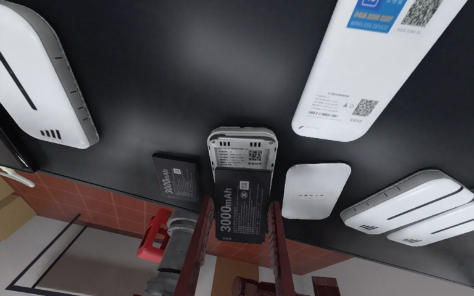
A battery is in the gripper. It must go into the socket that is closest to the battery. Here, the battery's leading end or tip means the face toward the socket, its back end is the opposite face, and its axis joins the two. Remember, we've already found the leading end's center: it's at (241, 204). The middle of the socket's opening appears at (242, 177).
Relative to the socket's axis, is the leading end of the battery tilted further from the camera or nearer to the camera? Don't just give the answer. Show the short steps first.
If it were straight, the battery would be seen about 59° from end-on
It's seen about 35° from end-on
Its back end leans 59 - 35 = 24° nearer to the camera, so its leading end points further from the camera
Final answer: further
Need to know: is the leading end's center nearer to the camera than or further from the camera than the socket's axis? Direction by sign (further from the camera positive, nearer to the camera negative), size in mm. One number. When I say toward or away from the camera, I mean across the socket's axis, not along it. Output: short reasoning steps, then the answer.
Leading end at (241, 204), socket at (242, 177)
Gap along the axis ≈ 24.0 mm
Pushed straight in, it lands at (242, 184)
Its miss has a component of 6.9 px further from the camera
Scale that way ≈ 0.62 px/mm
Offset = 6.9 / 0.62 = 11.1 mm
Final answer: 11.1
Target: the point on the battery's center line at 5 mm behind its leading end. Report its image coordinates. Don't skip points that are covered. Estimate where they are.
(241, 208)
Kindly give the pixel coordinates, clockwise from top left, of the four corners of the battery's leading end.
(216, 165), (270, 169), (264, 239), (216, 235)
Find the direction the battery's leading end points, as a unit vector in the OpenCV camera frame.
[0.07, -0.24, 0.97]
